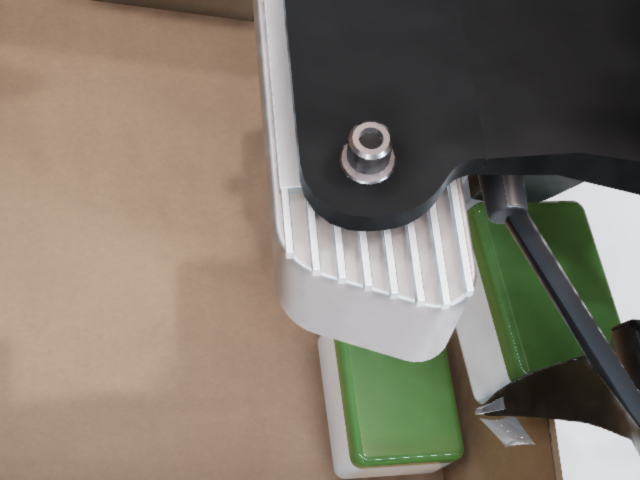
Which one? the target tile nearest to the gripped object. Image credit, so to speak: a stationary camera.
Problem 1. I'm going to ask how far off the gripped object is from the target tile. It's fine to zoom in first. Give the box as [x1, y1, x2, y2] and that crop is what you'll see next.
[260, 120, 620, 480]
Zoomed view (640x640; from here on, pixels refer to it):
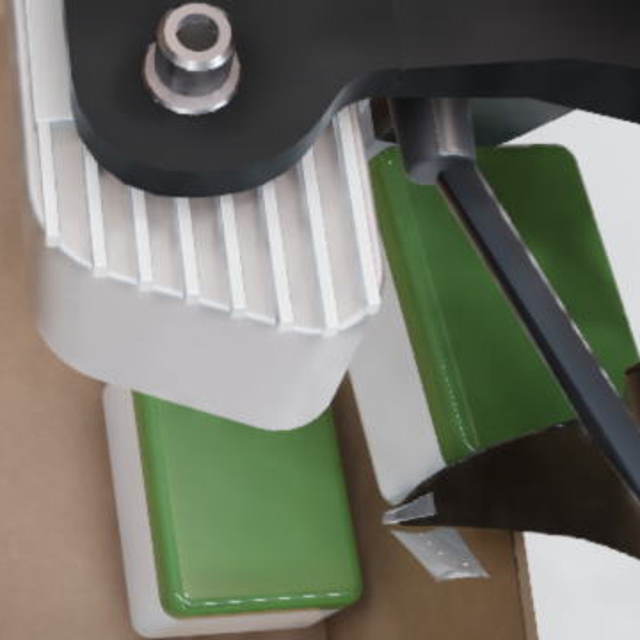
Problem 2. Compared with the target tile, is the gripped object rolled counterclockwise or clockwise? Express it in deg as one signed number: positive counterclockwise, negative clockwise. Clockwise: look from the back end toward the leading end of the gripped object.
+6
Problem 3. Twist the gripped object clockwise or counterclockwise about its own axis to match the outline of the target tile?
clockwise
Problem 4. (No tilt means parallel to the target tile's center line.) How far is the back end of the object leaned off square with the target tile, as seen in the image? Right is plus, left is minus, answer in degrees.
7°
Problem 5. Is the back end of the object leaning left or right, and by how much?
Right, 7°
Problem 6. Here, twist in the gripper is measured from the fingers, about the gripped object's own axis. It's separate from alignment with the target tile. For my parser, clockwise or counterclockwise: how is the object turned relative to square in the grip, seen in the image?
counterclockwise
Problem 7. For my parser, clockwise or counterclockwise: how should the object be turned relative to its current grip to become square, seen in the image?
clockwise
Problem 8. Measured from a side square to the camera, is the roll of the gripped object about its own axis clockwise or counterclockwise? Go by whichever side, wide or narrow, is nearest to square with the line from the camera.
clockwise
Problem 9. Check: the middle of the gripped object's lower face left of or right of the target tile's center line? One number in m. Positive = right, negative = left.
+0.010
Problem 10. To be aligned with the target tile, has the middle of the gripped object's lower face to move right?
no
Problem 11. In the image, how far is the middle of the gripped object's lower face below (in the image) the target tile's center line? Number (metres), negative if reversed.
-0.005
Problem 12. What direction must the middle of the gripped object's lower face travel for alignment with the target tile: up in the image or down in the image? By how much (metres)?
down, 0.005 m
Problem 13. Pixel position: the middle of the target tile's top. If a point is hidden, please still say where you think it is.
(252, 468)
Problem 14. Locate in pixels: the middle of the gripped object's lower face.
(434, 348)
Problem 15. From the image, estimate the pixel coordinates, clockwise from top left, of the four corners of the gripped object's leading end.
(299, 209), (484, 203), (570, 487), (378, 512)
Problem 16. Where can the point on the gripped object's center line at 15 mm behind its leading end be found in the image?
(497, 310)
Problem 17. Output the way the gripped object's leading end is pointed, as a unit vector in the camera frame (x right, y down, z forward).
[-0.40, 0.40, 0.83]
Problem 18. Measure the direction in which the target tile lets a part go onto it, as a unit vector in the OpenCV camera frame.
[-0.30, 0.40, 0.87]
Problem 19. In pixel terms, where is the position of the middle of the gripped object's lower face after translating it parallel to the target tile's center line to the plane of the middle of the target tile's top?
(307, 443)
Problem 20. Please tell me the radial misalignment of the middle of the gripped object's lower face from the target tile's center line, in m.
0.011 m
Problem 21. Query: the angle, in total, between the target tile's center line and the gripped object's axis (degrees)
7°
